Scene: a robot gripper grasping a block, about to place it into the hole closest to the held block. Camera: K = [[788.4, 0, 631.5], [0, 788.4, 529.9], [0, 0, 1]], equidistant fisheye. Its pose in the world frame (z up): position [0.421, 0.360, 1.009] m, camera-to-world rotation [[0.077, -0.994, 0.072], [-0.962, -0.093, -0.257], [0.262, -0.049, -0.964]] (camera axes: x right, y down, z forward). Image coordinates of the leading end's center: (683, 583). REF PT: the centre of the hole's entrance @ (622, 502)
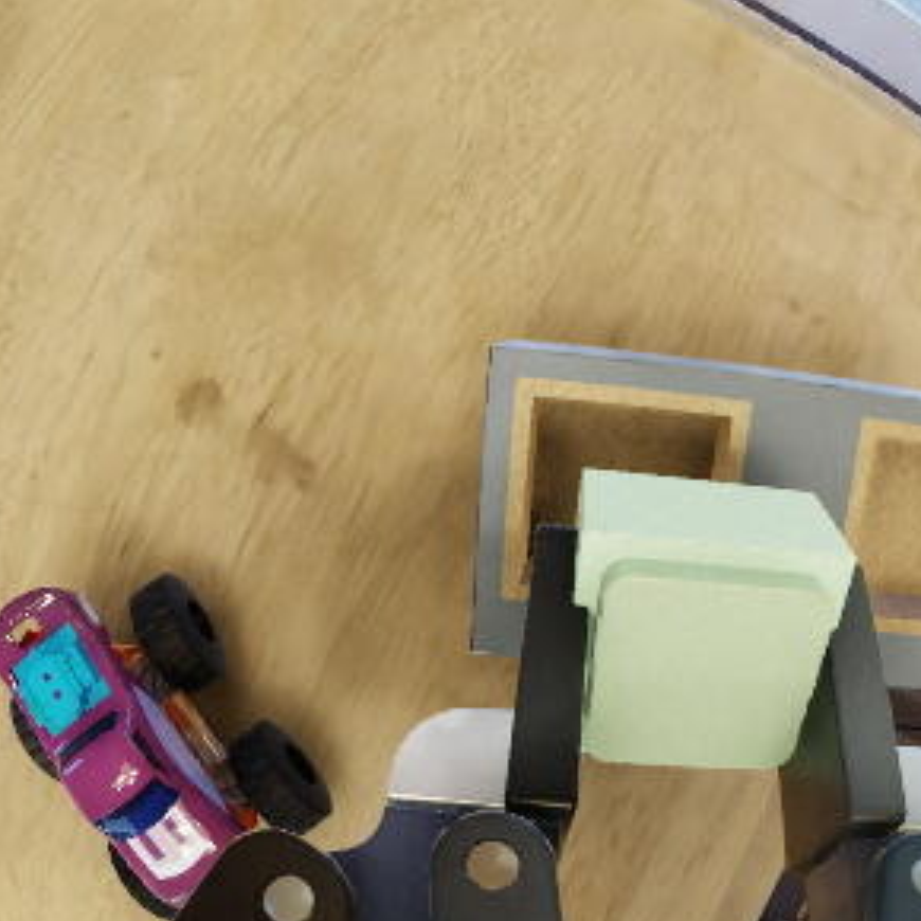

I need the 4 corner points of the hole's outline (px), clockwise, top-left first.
(532, 395), (733, 416), (706, 602), (517, 584)
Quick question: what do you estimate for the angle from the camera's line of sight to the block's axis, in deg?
30
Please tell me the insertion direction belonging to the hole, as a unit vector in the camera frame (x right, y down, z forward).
[-0.02, -0.27, 0.96]
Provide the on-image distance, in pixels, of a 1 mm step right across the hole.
6.1
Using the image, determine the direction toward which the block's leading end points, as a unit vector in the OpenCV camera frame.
[-0.06, -0.43, 0.90]
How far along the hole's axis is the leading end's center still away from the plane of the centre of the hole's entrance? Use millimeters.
Unclear from nearly end-on: about 13 to 26 mm. A look from the side would settle it.
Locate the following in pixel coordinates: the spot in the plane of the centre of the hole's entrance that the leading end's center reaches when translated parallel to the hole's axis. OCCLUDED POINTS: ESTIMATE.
(672, 540)
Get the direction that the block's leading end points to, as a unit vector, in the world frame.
[0.49, -0.14, -0.86]
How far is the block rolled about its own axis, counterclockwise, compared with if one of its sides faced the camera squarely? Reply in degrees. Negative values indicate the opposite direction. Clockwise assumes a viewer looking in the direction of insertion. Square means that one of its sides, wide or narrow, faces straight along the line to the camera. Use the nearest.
-21
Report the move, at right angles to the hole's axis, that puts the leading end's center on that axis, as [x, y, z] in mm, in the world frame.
[5.4, 9.0, 0.0]
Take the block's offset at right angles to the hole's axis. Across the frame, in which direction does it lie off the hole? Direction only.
right
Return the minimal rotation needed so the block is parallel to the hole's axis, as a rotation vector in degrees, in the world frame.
[-3, 9, -3]
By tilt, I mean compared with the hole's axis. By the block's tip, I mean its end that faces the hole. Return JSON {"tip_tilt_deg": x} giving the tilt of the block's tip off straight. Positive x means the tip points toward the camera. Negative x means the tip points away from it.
{"tip_tilt_deg": 10}
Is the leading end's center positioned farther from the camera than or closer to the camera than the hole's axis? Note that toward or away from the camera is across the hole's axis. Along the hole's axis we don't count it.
farther
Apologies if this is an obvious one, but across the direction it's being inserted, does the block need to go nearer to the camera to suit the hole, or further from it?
nearer
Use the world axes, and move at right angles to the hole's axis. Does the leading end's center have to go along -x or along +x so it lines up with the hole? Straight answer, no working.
+x
